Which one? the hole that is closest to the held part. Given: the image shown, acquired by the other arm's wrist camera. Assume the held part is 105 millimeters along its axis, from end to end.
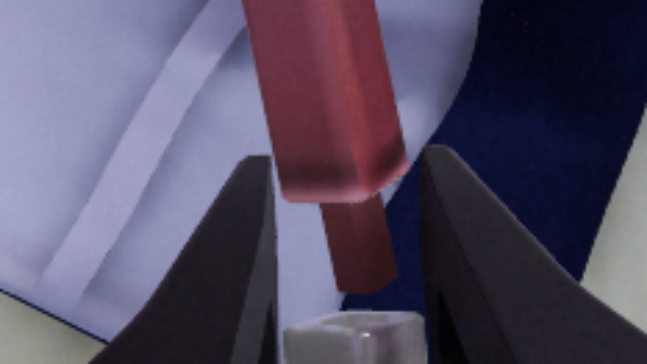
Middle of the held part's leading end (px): (367, 281)

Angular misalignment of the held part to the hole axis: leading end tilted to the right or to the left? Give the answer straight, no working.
Right

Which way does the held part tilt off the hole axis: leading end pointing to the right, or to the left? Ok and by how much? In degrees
7.2° right

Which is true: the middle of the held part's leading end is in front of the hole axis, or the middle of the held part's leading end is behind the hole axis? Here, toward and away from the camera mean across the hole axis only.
Behind

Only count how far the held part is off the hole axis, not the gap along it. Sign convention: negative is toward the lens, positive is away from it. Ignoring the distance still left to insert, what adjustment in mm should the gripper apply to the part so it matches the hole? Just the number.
-7.9

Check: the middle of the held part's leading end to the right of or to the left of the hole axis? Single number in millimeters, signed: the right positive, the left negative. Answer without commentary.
1.8

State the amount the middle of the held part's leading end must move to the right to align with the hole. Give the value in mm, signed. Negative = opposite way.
-1.8
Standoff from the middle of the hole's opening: 2.8 mm
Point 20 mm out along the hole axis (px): (338, 126)
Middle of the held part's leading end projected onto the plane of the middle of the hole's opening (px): (369, 307)

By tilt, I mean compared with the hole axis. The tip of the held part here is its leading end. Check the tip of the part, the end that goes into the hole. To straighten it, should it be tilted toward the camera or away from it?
Toward the camera

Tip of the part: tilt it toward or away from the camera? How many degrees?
Toward, 13.8°
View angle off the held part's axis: 70.0°
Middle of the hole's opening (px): (353, 319)
